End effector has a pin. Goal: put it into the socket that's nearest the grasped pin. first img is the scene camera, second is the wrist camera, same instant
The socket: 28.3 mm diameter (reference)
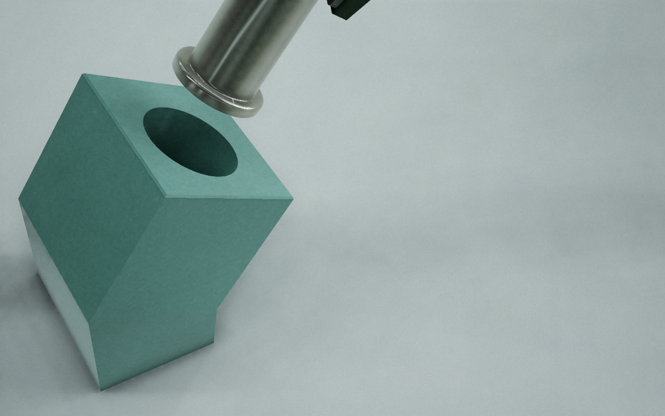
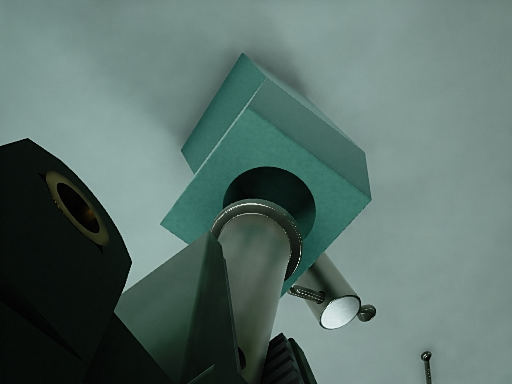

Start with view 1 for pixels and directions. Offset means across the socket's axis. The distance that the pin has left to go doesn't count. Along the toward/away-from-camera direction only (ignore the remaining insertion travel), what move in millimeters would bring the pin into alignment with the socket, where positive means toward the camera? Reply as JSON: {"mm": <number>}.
{"mm": 1.7}

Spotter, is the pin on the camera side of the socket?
No

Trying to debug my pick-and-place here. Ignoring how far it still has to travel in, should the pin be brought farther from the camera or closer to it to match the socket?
Closer

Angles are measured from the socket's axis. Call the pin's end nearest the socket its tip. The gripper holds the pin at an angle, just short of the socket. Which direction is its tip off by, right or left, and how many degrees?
Left, 2 degrees

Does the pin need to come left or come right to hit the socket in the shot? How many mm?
Right, 2.0 mm

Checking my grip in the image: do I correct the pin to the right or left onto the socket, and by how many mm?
Right, 2.0 mm

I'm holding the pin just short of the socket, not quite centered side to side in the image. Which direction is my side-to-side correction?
Rightward.
